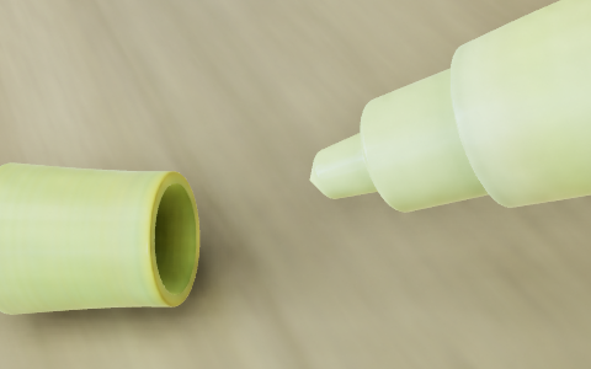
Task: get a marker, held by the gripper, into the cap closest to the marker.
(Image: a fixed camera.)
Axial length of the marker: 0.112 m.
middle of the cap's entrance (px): (176, 239)
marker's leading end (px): (309, 180)
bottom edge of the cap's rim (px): (176, 294)
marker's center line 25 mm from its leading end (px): (550, 106)
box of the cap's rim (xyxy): [154, 183, 196, 294]
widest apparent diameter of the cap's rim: 111 px
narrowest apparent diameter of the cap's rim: 41 px
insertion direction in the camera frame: [-0.90, 0.00, 0.45]
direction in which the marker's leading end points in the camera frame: [-0.75, 0.23, 0.62]
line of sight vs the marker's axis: 63°
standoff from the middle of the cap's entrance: 17 mm
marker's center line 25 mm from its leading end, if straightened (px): (570, 174)
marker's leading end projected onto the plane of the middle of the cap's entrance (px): (155, 183)
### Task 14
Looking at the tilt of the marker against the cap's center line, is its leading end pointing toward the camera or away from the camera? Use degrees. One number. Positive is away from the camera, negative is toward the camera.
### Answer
13
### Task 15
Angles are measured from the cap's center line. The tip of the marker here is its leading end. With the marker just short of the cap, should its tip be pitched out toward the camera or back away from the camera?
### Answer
Out toward the camera
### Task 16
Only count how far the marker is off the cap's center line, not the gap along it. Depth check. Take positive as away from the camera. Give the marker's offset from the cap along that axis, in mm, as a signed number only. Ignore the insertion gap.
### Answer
-6
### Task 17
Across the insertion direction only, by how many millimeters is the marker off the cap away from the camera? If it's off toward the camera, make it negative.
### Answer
-6 mm
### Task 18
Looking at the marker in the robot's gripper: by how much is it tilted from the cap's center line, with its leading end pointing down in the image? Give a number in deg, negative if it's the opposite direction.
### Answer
14
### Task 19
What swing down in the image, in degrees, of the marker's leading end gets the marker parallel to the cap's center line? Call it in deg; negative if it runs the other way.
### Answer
-14
